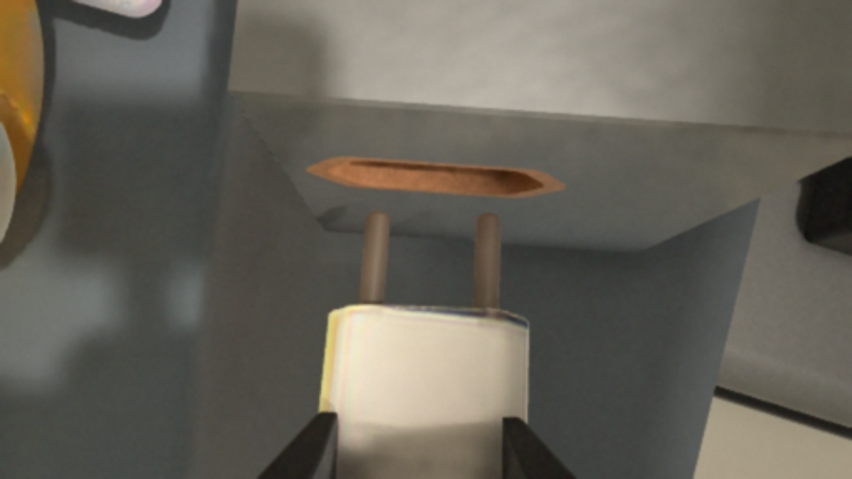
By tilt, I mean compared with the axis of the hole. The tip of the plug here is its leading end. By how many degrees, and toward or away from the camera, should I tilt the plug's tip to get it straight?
10 degrees, toward the camera.
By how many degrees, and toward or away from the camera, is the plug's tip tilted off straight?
10 degrees, away from the camera.
